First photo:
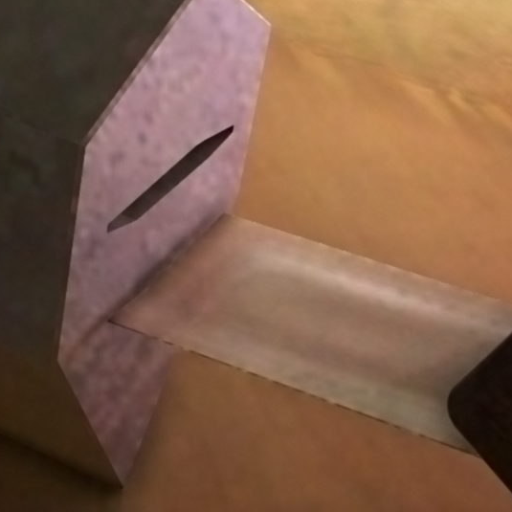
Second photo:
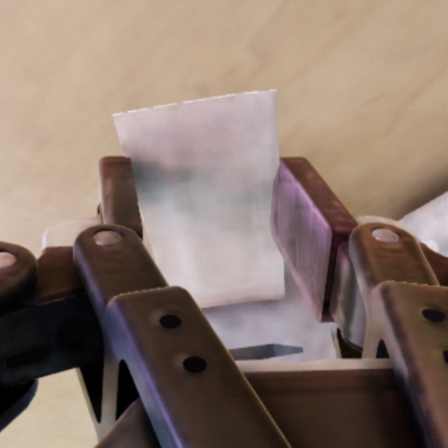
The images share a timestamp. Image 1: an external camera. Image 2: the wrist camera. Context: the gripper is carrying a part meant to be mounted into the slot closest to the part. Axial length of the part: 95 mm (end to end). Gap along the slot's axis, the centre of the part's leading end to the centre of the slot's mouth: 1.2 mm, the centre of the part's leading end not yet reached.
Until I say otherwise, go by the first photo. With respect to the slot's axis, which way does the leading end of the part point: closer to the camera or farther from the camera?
Farther

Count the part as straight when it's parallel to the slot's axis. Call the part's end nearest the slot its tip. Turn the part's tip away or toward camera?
toward

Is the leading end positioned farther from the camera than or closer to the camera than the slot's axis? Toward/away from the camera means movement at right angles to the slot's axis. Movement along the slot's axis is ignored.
Farther

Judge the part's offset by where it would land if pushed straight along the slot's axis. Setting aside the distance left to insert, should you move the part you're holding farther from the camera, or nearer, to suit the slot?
Nearer

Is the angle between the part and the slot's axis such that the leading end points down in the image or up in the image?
Down
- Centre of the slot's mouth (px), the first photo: x=177, y=173
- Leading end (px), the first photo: x=170, y=263
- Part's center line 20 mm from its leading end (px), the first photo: x=284, y=302
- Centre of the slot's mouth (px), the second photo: x=236, y=356
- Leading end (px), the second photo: x=227, y=304
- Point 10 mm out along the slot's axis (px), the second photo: x=232, y=339
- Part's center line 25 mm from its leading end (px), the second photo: x=220, y=264
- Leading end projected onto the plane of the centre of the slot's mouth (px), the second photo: x=227, y=306
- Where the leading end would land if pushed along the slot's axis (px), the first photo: x=164, y=260

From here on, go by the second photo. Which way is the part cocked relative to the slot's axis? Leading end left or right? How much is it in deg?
1° left

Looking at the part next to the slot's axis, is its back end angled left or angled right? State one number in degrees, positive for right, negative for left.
1
